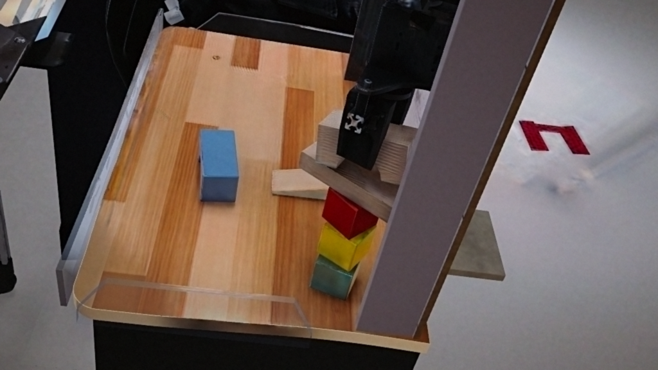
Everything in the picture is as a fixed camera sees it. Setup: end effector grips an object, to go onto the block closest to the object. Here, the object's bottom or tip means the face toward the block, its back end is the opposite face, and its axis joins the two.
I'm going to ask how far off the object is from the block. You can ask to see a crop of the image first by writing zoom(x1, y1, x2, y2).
zoom(230, 110, 460, 340)
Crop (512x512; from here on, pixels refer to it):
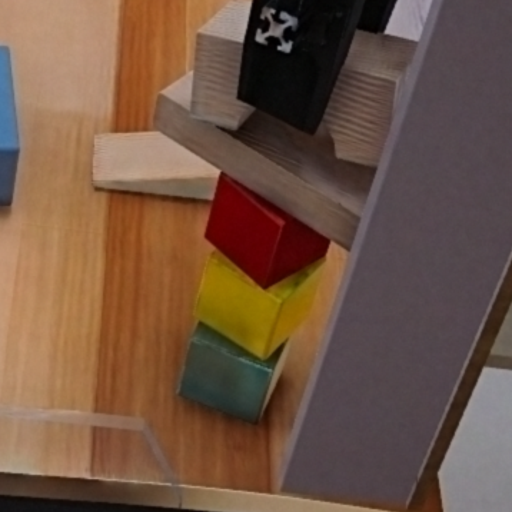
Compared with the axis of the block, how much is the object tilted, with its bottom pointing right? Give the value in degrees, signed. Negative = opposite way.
8
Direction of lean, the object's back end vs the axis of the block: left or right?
left
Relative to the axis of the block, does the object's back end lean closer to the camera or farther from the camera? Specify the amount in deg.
9° farther
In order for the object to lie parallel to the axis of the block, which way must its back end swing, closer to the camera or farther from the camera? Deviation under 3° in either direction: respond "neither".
closer
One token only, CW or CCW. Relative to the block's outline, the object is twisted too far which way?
CCW
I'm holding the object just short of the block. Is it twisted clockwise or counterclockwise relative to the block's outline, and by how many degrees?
Counterclockwise, 13 degrees.
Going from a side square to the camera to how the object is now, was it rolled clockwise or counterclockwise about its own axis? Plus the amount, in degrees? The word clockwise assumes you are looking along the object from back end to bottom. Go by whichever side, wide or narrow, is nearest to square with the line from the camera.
16° clockwise
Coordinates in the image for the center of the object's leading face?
x=300, y=124
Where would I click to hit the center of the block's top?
x=301, y=143
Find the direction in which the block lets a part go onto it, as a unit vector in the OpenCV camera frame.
[-0.18, 0.75, 0.64]
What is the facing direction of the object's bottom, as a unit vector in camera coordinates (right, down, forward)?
[-0.08, 0.87, 0.49]
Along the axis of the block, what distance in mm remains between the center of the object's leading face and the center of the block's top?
7 mm
